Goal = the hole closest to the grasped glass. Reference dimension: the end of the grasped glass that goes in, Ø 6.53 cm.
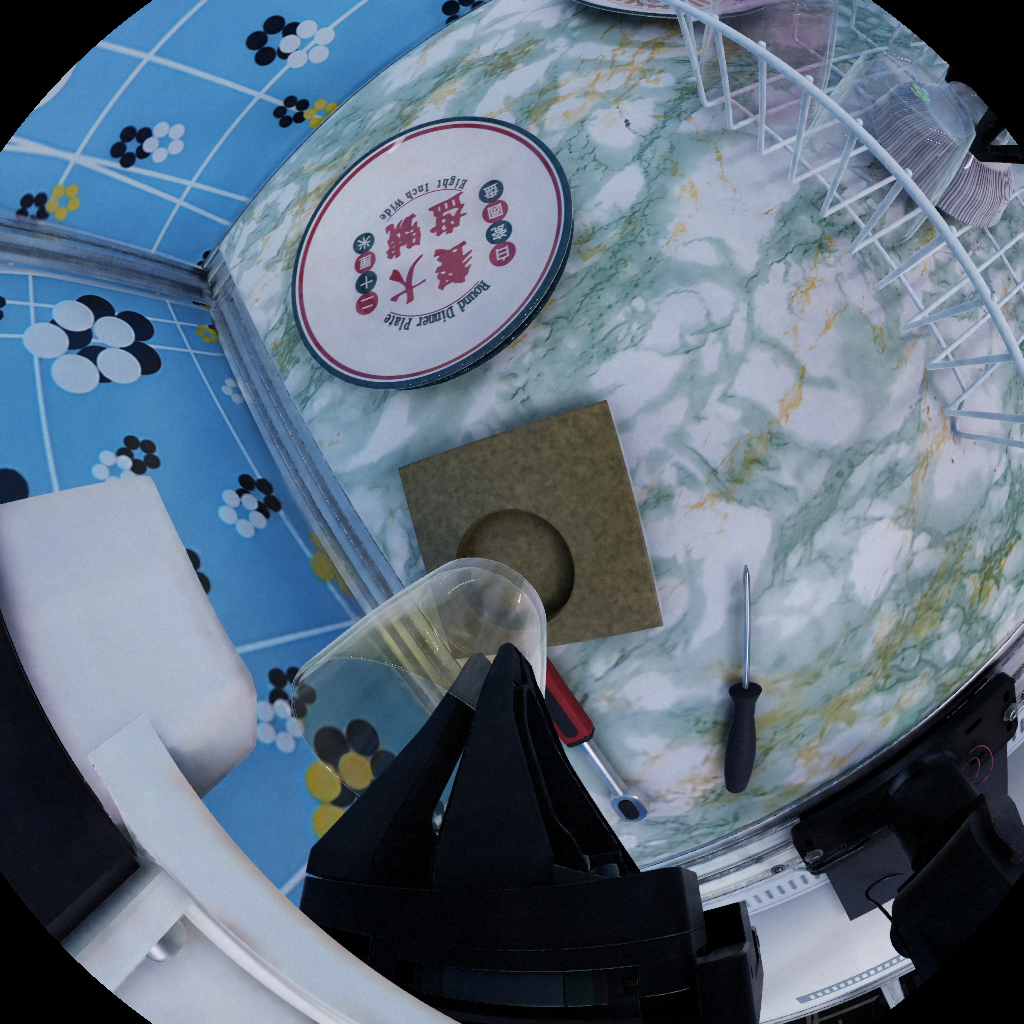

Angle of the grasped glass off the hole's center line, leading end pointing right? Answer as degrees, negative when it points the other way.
-4

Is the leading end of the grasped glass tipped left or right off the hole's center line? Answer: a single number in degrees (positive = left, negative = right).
4

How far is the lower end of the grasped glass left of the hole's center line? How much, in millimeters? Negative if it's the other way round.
4.7

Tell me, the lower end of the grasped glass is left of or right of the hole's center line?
Left

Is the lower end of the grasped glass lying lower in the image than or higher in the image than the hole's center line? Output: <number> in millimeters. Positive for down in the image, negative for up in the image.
14.1

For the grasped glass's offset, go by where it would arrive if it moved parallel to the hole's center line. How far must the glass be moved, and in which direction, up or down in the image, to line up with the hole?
14.1 mm up

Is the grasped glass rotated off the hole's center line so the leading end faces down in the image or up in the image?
Up

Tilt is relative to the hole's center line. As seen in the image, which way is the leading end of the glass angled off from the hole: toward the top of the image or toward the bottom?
top

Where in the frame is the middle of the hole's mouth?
(512, 571)

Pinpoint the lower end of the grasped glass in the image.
(482, 614)

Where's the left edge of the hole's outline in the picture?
(455, 566)

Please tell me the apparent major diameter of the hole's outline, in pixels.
124 px

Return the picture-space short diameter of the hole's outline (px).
115 px

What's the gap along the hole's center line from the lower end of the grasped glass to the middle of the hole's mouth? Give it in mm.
31.2 mm

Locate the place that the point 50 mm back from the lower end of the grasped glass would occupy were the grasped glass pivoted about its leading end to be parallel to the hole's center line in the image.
(434, 656)

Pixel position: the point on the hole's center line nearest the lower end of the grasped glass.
(491, 587)

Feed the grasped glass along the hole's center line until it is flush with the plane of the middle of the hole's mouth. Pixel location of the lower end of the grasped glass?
(503, 595)
